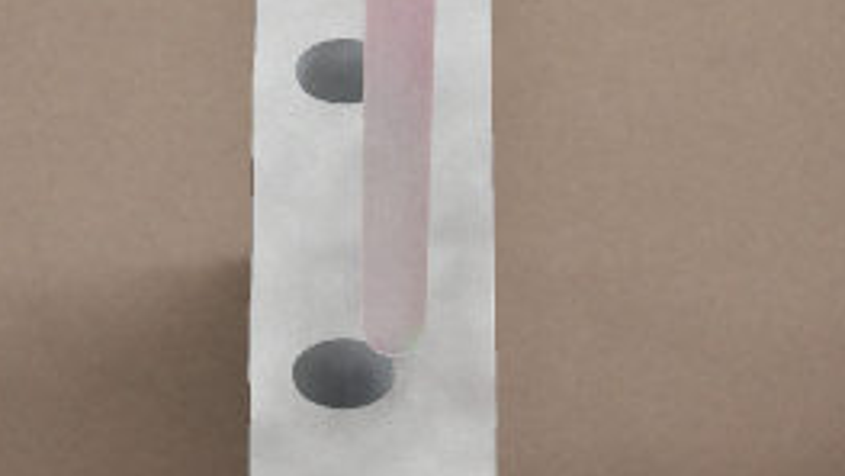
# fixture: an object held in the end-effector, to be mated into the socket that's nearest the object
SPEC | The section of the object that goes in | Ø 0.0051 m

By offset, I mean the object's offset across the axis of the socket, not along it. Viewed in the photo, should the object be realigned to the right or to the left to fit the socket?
Left
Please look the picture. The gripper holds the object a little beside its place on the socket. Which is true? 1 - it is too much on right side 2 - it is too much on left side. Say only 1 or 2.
1
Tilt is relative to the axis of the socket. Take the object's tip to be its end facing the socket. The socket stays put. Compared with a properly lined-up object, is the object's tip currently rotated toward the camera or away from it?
The tip is rotated 14.0° toward the camera.
